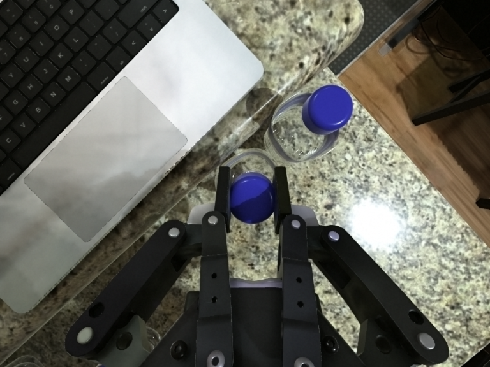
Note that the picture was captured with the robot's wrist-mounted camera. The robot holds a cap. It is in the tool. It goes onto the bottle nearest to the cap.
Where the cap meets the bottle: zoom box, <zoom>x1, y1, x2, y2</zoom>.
<zoom>200, 140, 300, 240</zoom>
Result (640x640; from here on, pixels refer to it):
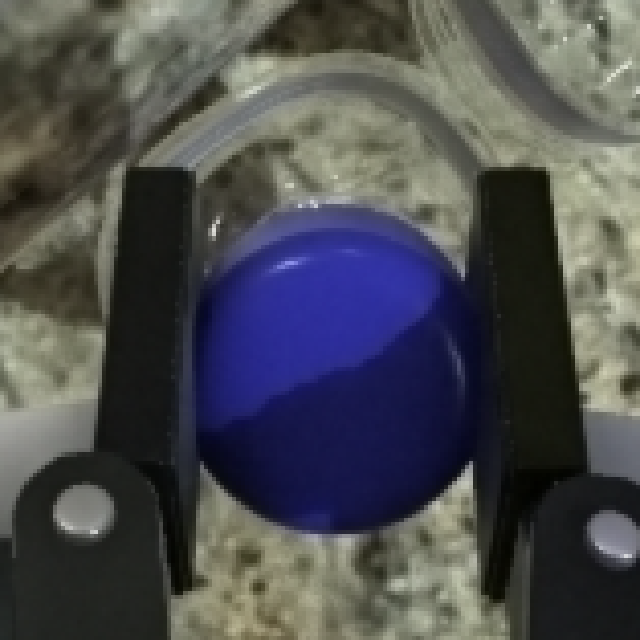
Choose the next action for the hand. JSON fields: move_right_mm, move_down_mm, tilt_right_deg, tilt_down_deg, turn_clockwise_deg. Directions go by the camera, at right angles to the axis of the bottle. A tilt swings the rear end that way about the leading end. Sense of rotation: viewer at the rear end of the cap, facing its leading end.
{"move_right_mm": 0.3, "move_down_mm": -4.1, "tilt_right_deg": 1, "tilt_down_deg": -8, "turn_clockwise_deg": 0}
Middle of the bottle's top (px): (335, 306)
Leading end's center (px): (334, 347)
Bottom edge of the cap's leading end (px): (333, 486)
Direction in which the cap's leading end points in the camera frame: [0.02, -0.18, 0.98]
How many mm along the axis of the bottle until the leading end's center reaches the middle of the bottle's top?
Hard to tell when looking along the axis: roughly 0 to 18 mm. A side view would help.
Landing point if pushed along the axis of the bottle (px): (333, 343)
